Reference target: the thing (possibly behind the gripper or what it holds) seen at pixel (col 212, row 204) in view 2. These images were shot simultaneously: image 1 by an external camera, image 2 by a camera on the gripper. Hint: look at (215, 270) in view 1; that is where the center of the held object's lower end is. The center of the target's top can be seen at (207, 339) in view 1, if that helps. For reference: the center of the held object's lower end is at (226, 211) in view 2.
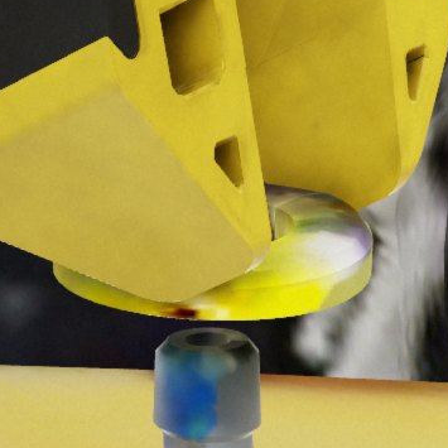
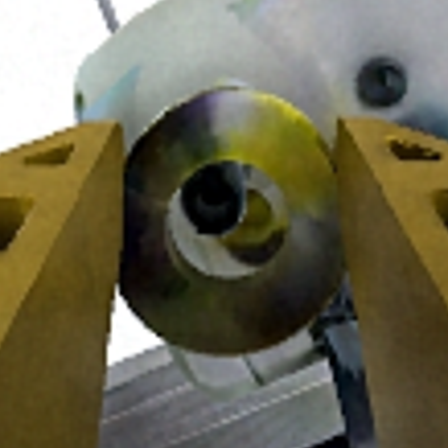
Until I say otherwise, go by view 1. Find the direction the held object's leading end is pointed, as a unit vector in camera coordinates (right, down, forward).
[-0.02, 0.96, 0.29]

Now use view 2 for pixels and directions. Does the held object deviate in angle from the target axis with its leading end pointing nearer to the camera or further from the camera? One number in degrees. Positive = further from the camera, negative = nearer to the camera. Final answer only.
2

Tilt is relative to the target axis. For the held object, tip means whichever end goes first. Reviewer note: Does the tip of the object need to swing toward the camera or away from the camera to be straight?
The tip needs to swing 2° toward the camera.

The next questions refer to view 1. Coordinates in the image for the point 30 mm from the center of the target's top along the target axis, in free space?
(206, 86)

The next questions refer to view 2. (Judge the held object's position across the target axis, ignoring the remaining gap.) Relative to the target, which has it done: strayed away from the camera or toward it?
toward

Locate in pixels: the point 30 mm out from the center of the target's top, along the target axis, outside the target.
(204, 306)

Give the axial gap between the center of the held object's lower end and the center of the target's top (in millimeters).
9.3

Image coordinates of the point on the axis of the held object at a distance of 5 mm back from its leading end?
(226, 225)

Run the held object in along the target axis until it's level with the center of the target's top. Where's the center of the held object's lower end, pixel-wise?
(226, 188)

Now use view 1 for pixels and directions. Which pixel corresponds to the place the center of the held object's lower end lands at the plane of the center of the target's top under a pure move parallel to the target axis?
(215, 348)

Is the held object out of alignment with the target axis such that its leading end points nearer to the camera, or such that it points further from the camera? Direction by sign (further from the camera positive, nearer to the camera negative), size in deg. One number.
1

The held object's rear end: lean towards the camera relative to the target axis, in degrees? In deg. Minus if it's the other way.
1
